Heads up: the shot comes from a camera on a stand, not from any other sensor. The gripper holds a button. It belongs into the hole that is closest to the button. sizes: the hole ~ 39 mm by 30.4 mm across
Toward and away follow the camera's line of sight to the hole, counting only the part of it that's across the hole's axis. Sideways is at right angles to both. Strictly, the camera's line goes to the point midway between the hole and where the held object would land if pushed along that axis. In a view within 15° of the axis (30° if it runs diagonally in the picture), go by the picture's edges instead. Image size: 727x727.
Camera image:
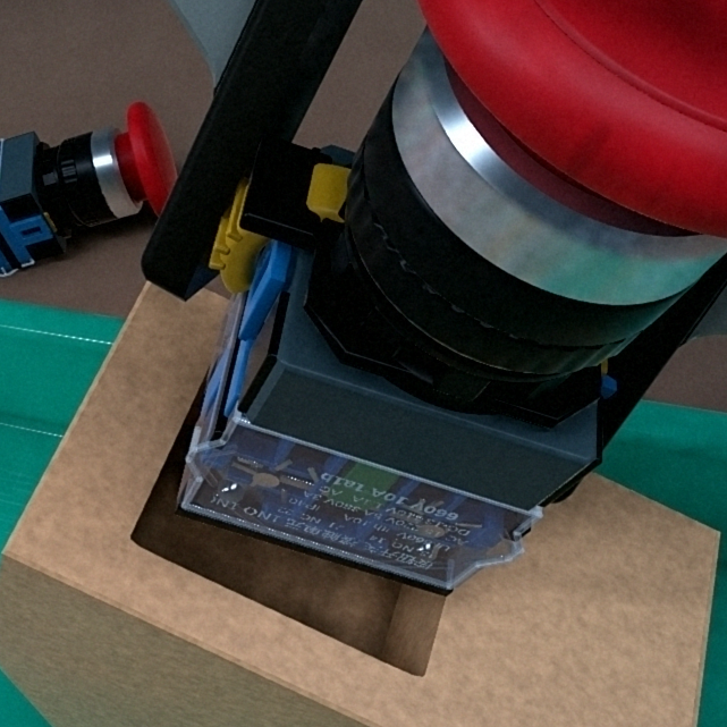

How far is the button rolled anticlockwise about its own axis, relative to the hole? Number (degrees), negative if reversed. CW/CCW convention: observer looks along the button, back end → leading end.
9
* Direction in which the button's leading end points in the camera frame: [-0.23, 0.48, 0.84]
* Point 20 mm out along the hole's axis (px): [372, 435]
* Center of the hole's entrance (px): [314, 506]
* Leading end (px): [328, 454]
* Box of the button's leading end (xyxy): [173, 322, 464, 597]
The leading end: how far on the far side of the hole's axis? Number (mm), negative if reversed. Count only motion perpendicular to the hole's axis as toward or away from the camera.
5
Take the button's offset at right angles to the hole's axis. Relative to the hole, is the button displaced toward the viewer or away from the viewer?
Away from the viewer
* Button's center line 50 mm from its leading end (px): [519, 207]
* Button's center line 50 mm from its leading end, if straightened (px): [519, 207]
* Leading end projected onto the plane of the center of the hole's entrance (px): [317, 468]
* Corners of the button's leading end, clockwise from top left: [221, 322], [464, 400], [445, 597], [173, 515]
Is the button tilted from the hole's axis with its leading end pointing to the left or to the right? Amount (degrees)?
0 degrees
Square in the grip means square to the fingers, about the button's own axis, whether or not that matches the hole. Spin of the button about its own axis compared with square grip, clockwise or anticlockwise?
Anticlockwise
